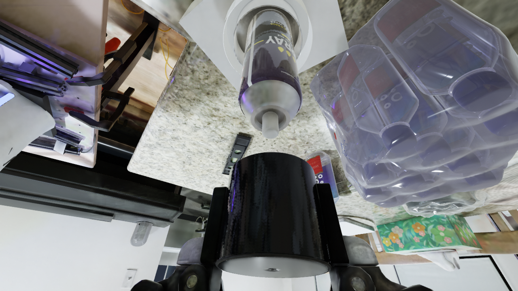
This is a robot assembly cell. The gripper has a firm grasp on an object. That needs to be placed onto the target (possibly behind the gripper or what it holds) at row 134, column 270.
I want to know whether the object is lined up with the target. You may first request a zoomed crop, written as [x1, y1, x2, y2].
[190, 110, 370, 290]
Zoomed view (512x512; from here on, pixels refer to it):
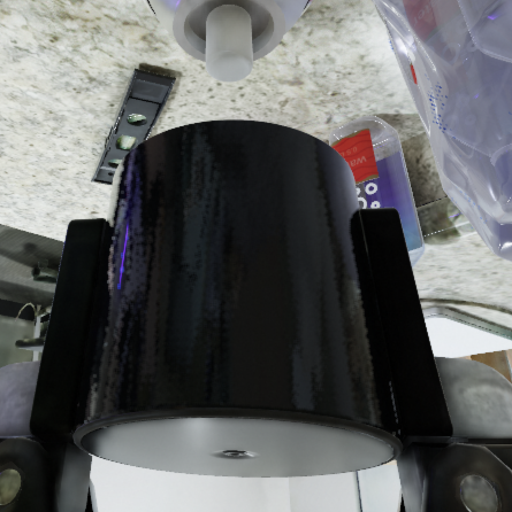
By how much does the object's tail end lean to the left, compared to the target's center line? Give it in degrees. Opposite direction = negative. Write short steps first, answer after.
Leading end at [232, 196]
30 mm back along its center line: [233, 338]
If it were straight, that would be at [234, 343]
The difference has a component of 0.7 px to the left
At about 5.5 px/mm, that's 0.7 / 5.5 = 0.1 mm
Its tail end leans asin(0.1 / 30) = 0° that way
Final answer: 0
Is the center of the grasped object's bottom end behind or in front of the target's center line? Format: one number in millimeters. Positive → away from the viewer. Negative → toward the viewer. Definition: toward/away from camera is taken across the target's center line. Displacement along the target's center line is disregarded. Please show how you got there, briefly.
Leading end at [232, 196], target at [229, 69]
Gap along the axis ≈ 33.2 mm
Pushed straight on, it lands at [230, 77]
Its miss has a component of 8.0 px away from the viewer
Scale that way ≈ 2.5 px/mm
Offset = 8.0 / 2.5 = 3.2 mm
Final answer: 3.2
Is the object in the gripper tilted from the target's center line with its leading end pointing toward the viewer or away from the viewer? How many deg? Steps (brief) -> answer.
If it were straight, the object would be seen about 64° from end-on
It's seen about 58° from end-on
Its tail end leans 64 - 58 = 6° toward the viewer, so its leading end points away from the viewer
Final answer: away, 6°
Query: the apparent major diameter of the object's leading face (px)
241 px
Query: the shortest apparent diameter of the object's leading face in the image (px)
132 px
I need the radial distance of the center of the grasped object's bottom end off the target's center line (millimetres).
3.2 mm
